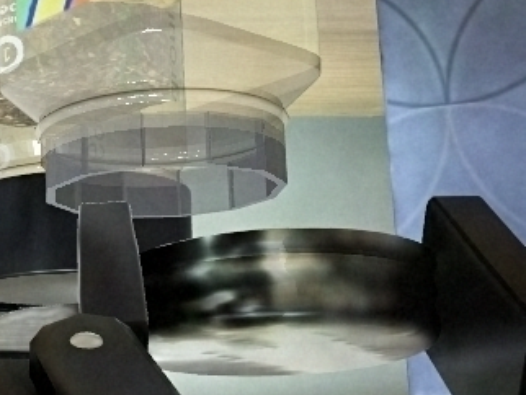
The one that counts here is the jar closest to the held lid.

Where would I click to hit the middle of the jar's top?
(162, 193)
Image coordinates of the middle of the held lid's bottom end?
(271, 270)
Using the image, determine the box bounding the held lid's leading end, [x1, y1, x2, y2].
[115, 226, 435, 305]
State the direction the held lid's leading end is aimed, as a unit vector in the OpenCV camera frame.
[0.00, -0.96, 0.28]
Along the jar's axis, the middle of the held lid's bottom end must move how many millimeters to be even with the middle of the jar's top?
15.7 mm
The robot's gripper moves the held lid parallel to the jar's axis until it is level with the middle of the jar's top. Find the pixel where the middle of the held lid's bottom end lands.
(265, 162)
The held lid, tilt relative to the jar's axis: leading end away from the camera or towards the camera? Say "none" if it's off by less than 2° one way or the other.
Away
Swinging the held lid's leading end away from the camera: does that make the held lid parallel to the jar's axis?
No
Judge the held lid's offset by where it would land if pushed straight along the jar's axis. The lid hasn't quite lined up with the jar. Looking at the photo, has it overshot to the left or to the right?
It has overshot to the right.
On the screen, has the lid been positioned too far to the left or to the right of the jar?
It has been positioned too far to the right.
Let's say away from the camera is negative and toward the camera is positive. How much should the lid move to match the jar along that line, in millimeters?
-16.7 mm
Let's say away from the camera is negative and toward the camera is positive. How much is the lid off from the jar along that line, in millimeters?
+16.7 mm
